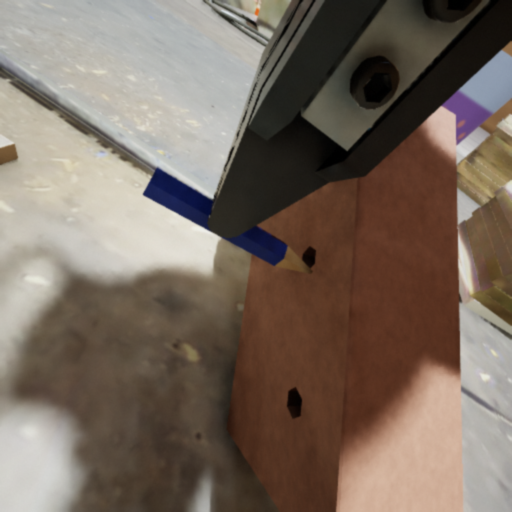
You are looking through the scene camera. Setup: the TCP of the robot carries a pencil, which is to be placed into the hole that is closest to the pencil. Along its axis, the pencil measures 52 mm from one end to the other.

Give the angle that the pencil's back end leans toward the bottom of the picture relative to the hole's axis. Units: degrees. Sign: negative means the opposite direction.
-14
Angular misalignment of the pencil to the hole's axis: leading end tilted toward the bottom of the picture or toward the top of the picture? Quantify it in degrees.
down, 14°
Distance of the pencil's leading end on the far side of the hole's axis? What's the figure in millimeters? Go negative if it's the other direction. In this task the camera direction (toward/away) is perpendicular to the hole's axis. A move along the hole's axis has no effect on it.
-7.3
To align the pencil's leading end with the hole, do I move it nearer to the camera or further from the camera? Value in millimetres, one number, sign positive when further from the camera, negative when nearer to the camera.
+7.3
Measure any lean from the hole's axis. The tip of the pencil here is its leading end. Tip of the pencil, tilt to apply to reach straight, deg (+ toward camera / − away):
6°
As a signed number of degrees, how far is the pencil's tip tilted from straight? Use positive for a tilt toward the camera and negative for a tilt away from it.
-6°
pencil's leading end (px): (311, 272)
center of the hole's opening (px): (308, 258)
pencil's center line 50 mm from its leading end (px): (158, 184)
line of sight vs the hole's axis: 58°
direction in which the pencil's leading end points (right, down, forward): [0.79, 0.43, 0.44]
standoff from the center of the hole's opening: 2.4 mm
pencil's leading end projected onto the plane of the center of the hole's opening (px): (317, 273)
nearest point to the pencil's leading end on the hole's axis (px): (302, 257)
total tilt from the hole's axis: 15°
